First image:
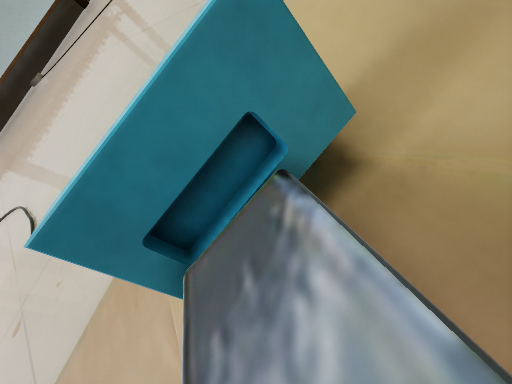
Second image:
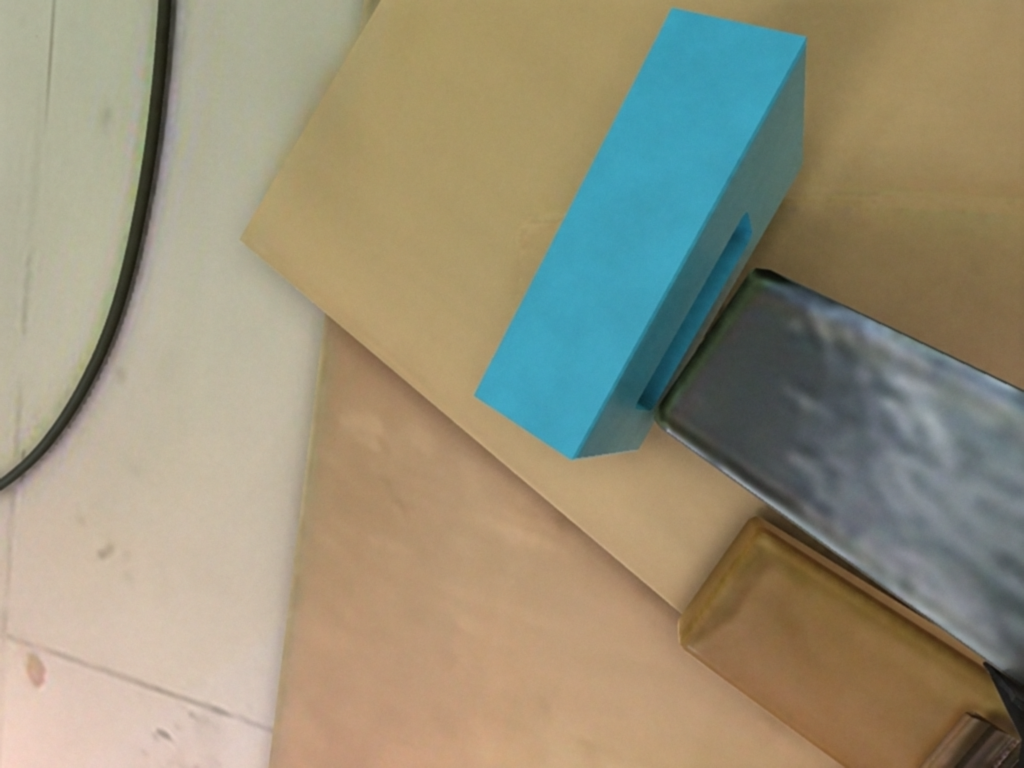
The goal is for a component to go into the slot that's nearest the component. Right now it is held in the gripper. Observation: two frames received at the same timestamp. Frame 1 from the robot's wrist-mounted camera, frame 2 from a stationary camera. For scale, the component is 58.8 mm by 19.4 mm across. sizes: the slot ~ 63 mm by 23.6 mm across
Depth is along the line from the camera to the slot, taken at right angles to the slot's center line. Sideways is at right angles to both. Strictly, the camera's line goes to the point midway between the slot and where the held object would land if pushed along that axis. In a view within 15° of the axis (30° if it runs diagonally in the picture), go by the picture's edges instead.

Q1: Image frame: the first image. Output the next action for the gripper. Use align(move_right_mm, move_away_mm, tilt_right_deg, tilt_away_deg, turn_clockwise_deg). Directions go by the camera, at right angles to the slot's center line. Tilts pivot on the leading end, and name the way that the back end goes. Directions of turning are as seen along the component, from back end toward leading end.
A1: align(-1.6, -18.8, 7, 5, 1)
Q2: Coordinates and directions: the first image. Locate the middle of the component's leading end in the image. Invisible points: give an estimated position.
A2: (245, 230)
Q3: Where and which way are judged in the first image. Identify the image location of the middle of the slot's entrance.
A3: (217, 194)
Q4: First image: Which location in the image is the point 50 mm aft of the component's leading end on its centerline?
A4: (289, 347)
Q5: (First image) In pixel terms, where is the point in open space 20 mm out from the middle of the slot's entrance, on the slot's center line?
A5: (233, 221)
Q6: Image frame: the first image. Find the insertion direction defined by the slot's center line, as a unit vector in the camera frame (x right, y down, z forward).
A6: [-0.38, -0.40, 0.83]
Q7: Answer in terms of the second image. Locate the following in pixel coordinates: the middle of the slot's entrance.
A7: (695, 319)
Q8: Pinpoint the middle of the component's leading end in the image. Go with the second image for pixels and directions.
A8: (705, 348)
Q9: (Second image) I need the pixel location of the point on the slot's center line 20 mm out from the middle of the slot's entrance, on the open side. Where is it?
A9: (758, 349)
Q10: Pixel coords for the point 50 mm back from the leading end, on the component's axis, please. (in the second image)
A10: (856, 437)
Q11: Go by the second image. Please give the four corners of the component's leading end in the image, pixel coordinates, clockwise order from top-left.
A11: (752, 264), (762, 280), (665, 420), (648, 417)
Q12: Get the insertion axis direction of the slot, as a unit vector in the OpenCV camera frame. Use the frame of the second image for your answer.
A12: [-0.77, -0.48, 0.43]
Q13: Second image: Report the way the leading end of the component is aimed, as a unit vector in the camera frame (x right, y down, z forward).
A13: [-0.67, -0.54, 0.51]
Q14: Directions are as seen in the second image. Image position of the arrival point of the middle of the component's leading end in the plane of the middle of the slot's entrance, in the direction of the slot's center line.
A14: (695, 343)
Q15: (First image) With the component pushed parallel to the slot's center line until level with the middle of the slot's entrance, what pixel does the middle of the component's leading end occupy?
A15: (242, 226)
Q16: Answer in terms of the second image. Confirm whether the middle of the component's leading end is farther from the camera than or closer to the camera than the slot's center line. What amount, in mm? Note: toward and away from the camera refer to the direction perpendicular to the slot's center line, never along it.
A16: Farther, 17.7 mm
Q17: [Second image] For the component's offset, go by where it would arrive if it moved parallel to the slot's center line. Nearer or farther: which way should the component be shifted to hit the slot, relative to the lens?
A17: Nearer
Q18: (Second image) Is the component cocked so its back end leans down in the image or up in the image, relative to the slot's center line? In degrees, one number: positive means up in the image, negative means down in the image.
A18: -4
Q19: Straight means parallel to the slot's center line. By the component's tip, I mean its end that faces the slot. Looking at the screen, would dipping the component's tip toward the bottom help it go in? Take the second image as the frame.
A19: Yes
